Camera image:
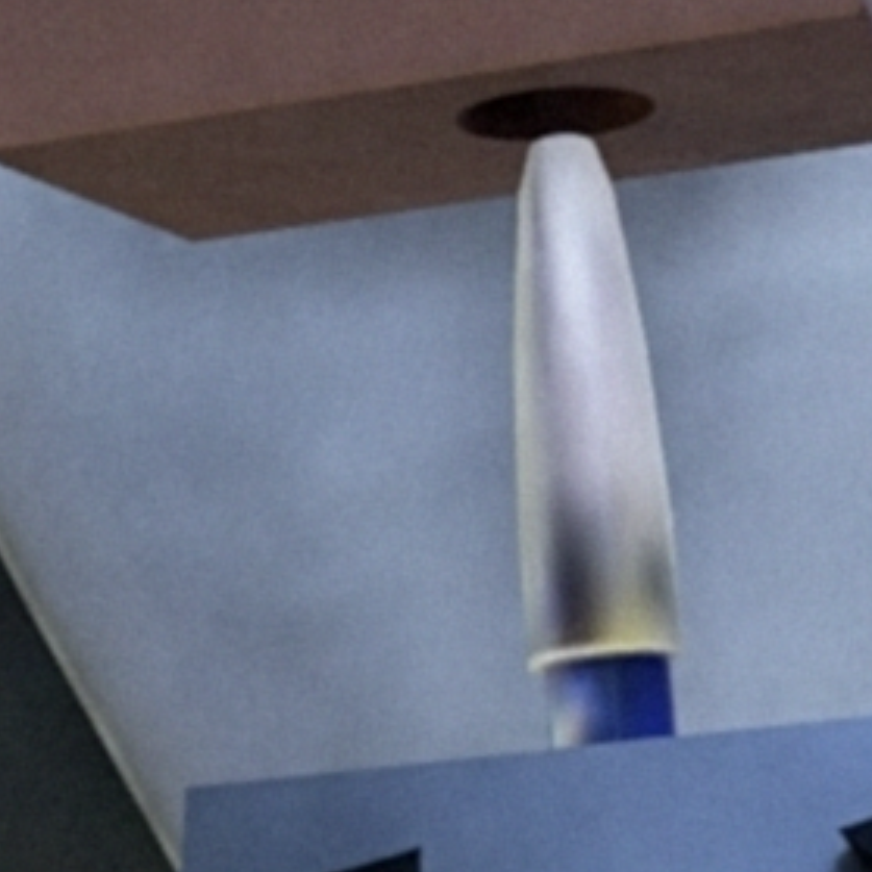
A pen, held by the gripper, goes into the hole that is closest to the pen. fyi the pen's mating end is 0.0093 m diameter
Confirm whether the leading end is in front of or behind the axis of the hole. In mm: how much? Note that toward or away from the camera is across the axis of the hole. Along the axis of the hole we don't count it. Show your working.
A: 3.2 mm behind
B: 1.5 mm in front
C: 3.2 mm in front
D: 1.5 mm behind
Leading end at [561, 140], hole at [555, 114]
Gap along the axis ≈ 2.3 mm
Pushed straight in, it lands at [558, 108]
Its miss has a component of 5.8 px toward the viewer
Scale that way ≈ 3.85 px/mm
Offset = 5.8 / 3.85 = 1.5 mm
Final answer: B
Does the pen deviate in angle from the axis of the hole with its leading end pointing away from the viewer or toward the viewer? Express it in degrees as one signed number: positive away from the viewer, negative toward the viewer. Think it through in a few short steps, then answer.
If it were straight, the pen would be seen about 75° from end-on
It's seen about 68° from end-on
Its tail end leans 75 - 68 = 7° toward the viewer, so its leading end points away from the viewer
Final answer: 7
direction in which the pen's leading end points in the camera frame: [-0.10, -0.95, 0.29]
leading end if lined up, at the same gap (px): [558, 146]
